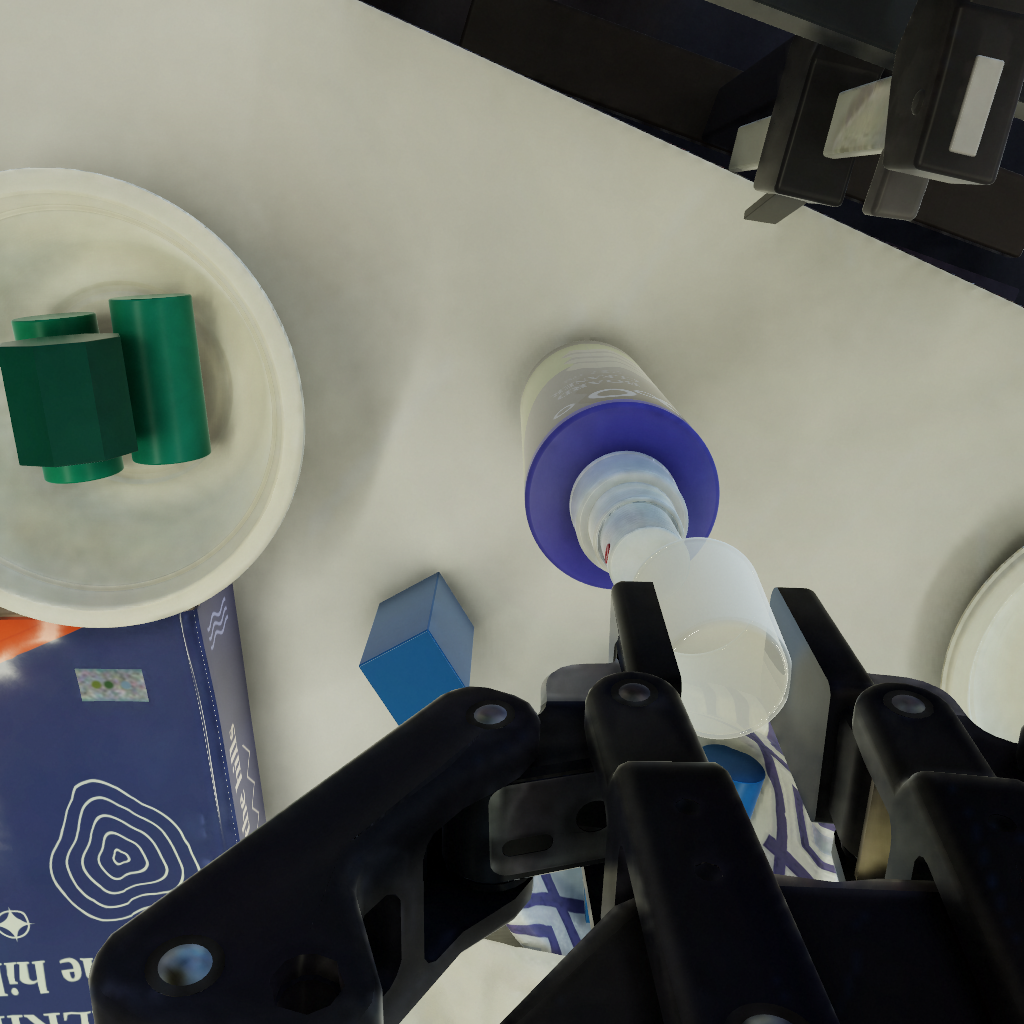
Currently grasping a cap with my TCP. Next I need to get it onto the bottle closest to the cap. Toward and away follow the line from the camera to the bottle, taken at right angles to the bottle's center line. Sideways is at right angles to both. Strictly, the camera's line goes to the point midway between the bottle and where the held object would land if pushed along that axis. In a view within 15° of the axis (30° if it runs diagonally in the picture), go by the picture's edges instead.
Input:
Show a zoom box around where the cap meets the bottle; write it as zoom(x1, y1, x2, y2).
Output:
zoom(490, 500, 800, 810)
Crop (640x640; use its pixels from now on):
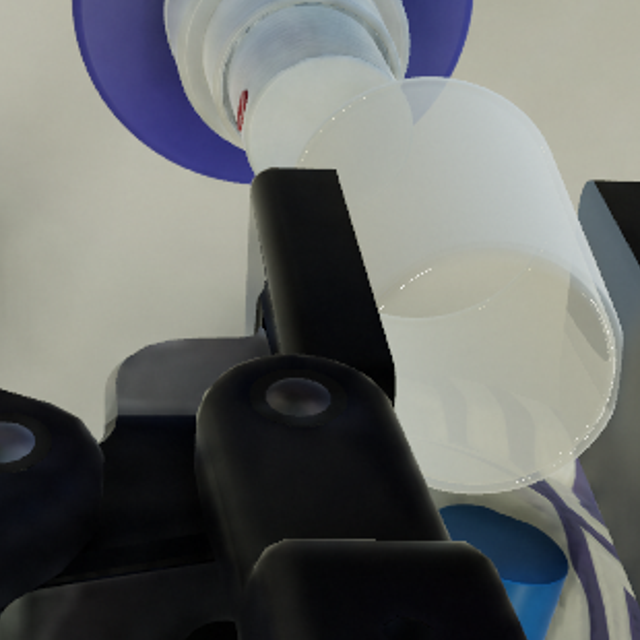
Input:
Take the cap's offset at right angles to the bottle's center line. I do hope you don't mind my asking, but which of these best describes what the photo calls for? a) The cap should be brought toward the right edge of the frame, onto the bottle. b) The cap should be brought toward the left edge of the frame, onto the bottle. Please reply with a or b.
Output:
b
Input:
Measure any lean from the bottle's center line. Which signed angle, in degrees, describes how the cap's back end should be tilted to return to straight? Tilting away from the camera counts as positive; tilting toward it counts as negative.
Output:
-2.0°
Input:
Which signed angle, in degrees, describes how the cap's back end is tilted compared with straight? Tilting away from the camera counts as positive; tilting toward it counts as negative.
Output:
+2.0°
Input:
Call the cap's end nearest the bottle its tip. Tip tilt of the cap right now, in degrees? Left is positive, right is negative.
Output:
-2.1°
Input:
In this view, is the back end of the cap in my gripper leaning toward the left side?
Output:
Yes
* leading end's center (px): [421, 203]
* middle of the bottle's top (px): [329, 136]
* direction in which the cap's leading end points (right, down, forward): [0.02, -0.33, 0.94]
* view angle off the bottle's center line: 21.3°
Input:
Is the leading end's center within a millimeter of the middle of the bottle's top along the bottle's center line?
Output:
no
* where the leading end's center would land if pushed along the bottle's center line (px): [381, 116]
